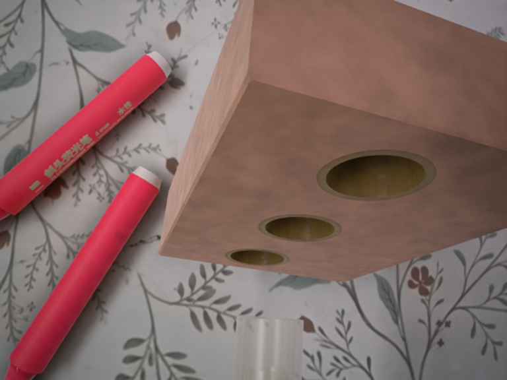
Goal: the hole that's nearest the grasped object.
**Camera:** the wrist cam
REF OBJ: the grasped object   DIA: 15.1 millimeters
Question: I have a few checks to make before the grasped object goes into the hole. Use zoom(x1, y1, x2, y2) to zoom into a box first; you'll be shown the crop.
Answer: zoom(100, 70, 410, 380)
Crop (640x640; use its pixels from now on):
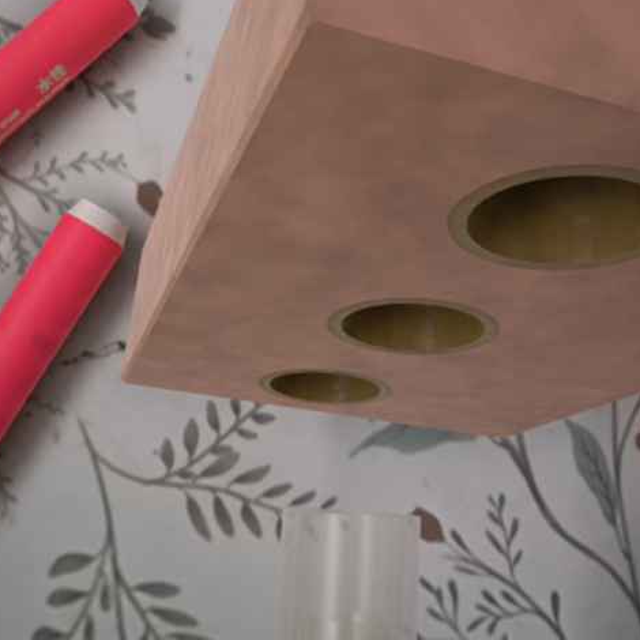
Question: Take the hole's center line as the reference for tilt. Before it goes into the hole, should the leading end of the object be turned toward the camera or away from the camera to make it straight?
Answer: away
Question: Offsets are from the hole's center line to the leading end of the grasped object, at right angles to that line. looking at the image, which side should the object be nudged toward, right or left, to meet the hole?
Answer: right
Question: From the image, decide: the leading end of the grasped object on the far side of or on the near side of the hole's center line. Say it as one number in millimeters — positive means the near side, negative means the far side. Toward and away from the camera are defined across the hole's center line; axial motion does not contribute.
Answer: 6
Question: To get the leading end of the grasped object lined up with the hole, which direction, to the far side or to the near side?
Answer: Far side
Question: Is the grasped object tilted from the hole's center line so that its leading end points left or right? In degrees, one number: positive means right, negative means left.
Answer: 0
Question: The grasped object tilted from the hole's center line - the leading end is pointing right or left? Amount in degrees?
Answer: 0°
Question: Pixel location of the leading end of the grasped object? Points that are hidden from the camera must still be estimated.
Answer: [351, 511]
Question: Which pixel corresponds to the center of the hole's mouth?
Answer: [412, 328]
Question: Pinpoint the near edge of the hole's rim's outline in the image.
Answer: [415, 303]
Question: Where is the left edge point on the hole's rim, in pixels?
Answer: [340, 325]
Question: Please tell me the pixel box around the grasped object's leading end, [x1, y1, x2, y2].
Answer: [283, 506, 420, 516]
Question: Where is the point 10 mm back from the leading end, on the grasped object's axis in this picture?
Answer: [346, 609]
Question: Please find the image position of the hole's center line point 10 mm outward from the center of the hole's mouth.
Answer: [410, 406]
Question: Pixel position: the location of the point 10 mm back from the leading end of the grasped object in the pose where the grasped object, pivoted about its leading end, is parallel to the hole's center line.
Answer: [346, 609]
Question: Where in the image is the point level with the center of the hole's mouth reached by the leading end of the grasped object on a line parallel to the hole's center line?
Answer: [361, 310]
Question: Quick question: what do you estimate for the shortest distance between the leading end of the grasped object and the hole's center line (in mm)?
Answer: 9
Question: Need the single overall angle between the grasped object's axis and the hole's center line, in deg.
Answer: 8
